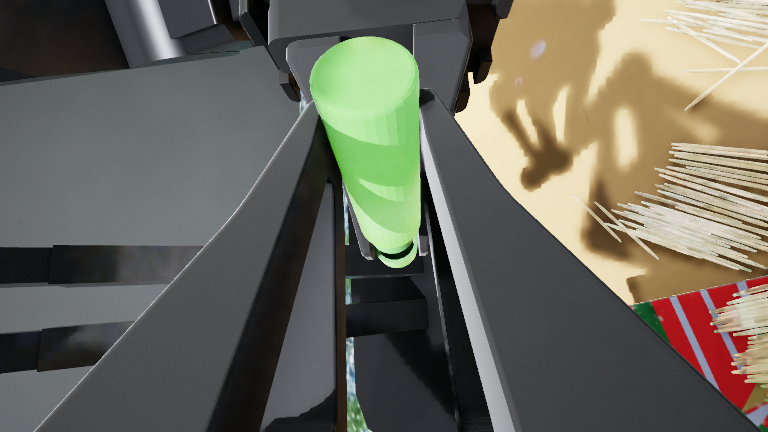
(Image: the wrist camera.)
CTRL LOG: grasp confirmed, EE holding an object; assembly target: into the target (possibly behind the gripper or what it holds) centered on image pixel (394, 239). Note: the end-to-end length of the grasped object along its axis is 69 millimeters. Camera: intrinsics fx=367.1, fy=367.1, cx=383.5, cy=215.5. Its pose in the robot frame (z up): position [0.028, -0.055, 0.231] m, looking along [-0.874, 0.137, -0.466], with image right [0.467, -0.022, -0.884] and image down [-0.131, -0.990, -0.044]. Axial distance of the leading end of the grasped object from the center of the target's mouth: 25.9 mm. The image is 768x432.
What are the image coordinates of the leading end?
[392, 233]
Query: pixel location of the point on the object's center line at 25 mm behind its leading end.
[385, 196]
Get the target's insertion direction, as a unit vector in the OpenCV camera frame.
[0.07, 0.22, 0.97]
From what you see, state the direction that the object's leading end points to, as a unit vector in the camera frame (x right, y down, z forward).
[0.09, 0.44, 0.89]
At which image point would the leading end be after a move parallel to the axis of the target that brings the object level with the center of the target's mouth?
[395, 244]
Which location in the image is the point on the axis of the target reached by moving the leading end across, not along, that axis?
[391, 227]
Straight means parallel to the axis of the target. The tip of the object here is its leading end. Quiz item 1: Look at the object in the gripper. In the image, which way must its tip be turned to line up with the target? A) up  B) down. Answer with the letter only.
A
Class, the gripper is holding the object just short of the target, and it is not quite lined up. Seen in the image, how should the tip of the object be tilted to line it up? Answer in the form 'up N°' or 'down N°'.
up 14°
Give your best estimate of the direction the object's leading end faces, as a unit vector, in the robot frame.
[-0.79, -0.32, -0.52]
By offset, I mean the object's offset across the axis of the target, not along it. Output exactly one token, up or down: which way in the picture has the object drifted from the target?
down
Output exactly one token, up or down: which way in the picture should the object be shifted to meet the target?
up
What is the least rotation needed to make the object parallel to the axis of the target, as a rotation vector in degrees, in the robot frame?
[7, 1, -12]
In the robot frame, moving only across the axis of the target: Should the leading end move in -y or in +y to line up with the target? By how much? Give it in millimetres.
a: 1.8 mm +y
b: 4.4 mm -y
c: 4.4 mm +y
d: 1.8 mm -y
a
